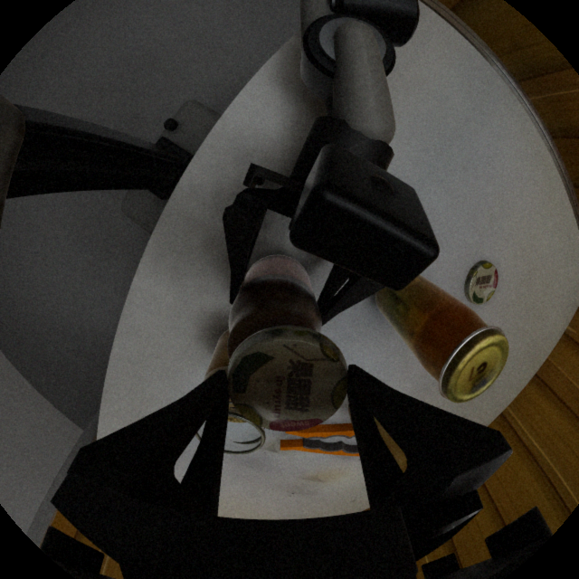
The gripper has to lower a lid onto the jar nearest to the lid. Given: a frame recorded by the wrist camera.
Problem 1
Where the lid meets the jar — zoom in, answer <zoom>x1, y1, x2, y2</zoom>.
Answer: <zoom>180, 290, 390, 500</zoom>
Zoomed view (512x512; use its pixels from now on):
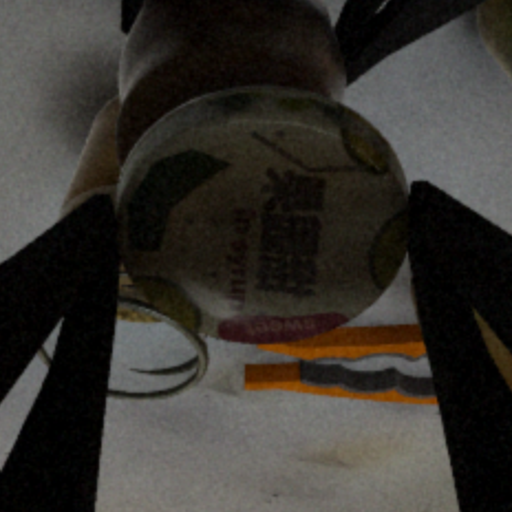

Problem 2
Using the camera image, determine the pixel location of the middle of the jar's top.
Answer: (228, 162)

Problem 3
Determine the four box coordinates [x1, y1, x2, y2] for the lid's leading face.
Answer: [117, 82, 407, 320]

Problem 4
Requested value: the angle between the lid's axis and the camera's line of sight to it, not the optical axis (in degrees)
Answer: 35

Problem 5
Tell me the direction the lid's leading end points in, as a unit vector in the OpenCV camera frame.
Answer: [-0.02, -0.24, 0.97]

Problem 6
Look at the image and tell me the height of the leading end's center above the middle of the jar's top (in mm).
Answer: 19

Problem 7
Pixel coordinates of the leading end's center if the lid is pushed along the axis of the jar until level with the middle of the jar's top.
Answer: (260, 163)

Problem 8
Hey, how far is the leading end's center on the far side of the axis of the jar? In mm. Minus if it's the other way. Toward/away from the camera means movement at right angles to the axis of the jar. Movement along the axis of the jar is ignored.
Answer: 0

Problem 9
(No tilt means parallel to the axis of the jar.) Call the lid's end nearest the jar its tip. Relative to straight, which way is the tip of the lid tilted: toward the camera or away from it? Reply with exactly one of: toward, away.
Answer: away

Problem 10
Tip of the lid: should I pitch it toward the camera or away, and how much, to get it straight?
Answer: Toward, 7°

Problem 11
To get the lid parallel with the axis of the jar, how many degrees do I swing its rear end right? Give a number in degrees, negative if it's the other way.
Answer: +1
